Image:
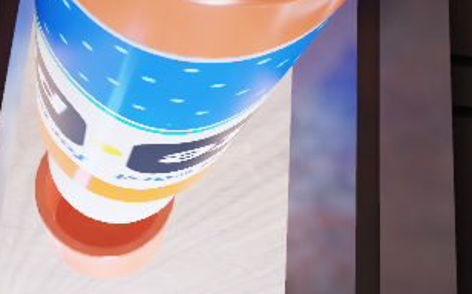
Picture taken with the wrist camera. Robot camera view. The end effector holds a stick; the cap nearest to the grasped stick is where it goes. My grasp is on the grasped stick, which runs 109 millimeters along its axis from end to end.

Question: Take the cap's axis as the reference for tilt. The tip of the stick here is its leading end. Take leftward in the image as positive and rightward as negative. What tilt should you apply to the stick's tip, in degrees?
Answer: -4°

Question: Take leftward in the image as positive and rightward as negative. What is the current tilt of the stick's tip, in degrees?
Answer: 4°

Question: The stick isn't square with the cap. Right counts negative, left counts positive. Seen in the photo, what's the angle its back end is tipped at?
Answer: -4°

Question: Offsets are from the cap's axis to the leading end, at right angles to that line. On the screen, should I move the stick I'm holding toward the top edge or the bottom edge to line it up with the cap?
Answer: top

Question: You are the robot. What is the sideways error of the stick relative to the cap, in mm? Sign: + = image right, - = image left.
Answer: +2.3 mm

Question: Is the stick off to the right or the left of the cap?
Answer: It's off to the right.
